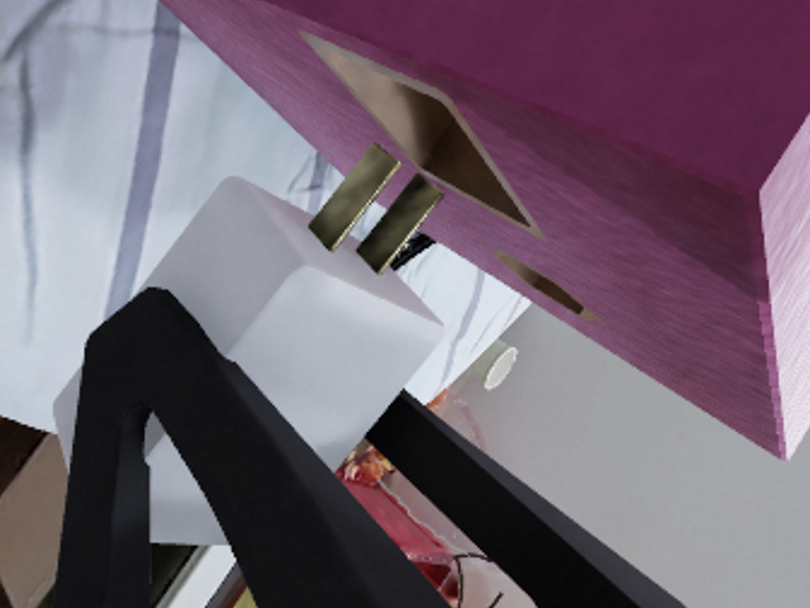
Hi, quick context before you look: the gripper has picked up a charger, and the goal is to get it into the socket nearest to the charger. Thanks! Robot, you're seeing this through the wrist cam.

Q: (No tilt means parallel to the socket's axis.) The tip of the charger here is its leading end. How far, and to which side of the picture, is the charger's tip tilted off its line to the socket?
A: 2° to the right
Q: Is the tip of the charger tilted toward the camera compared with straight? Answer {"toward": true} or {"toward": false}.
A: {"toward": true}
